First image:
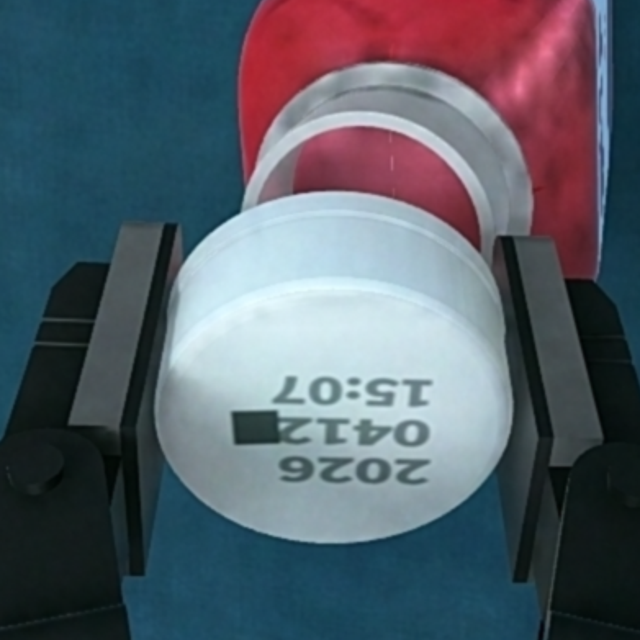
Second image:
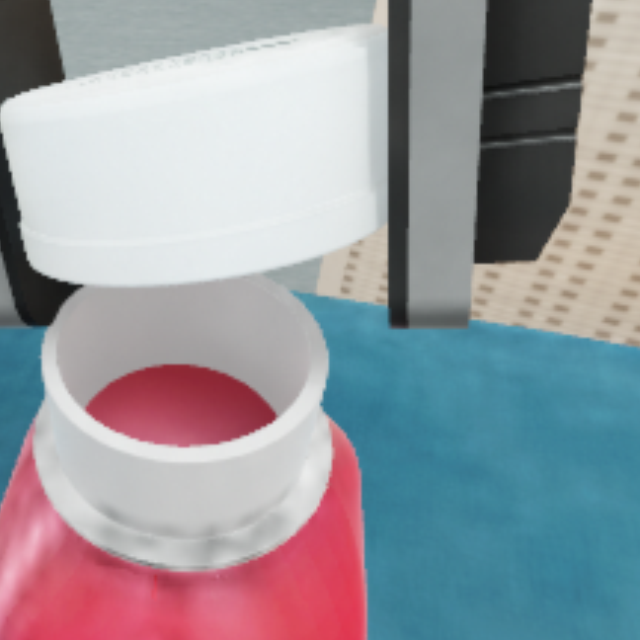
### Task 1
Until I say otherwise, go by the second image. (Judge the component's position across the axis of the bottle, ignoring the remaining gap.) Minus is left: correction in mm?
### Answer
-2.0 mm
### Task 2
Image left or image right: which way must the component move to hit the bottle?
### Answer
Image left
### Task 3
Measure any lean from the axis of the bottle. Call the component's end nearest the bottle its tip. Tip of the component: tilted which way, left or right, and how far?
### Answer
9.0° to the right
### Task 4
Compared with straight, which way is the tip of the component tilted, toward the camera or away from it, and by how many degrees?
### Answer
Toward the camera, 20.4°
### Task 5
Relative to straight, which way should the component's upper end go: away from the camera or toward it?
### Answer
Its upper end should go toward the camera.
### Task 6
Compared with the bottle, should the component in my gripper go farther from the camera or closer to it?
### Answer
It should go closer to the camera.
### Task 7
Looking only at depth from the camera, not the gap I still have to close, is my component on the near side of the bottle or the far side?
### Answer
It's on the far side.
